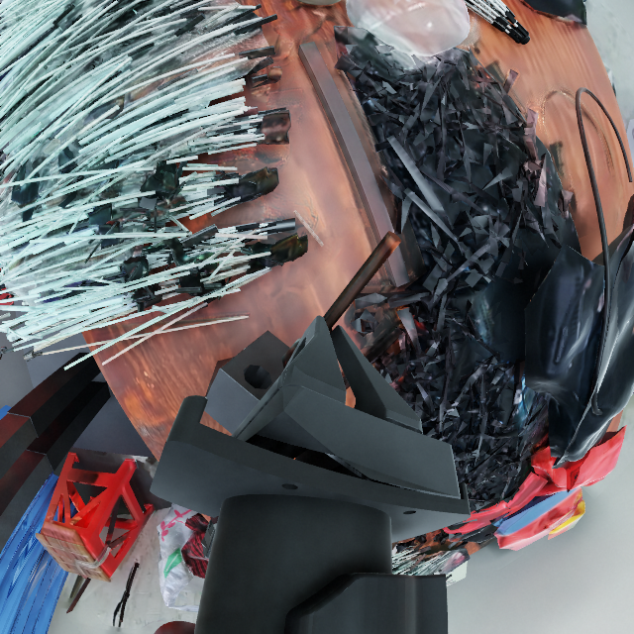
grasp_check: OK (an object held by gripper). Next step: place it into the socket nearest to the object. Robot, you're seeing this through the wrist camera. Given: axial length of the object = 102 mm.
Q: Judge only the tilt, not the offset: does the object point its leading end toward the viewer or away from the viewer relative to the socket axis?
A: Away

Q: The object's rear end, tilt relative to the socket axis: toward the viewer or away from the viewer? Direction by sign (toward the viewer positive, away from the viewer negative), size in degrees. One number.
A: +6

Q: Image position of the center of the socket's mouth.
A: (257, 376)

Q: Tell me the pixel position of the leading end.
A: (291, 367)

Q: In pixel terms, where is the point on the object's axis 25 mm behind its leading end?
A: (310, 343)

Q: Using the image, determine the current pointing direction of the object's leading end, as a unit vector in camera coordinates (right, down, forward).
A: [-0.49, 0.65, 0.58]

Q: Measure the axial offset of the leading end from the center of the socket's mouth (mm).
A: 19.6

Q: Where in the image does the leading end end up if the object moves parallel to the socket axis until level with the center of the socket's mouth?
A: (278, 385)
